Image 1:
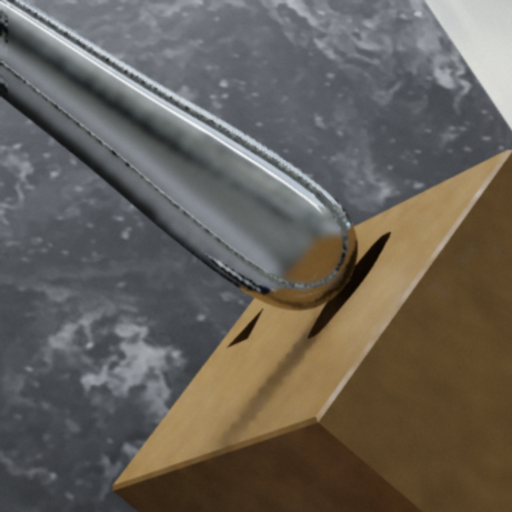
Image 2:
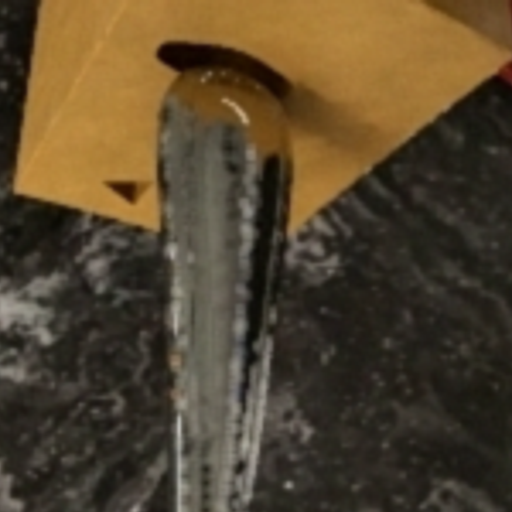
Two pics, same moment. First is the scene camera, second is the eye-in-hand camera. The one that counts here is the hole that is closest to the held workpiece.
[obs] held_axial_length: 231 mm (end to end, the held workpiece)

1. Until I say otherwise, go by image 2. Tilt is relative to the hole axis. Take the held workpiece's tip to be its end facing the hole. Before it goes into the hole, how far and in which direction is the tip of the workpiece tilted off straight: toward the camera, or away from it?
7° toward the camera

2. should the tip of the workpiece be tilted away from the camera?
yes
